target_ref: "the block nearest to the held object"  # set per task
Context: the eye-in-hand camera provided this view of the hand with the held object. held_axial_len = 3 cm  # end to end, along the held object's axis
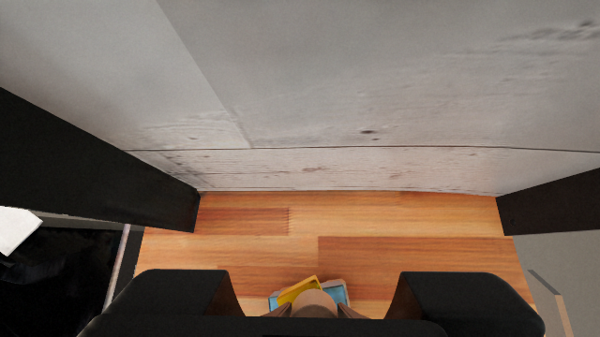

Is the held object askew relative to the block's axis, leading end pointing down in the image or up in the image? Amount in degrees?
7° up

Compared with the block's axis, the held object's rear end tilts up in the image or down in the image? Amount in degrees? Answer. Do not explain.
7° down
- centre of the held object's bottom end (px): [314, 313]
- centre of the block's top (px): [305, 311]
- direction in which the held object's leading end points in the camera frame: [0.06, 0.20, 0.98]
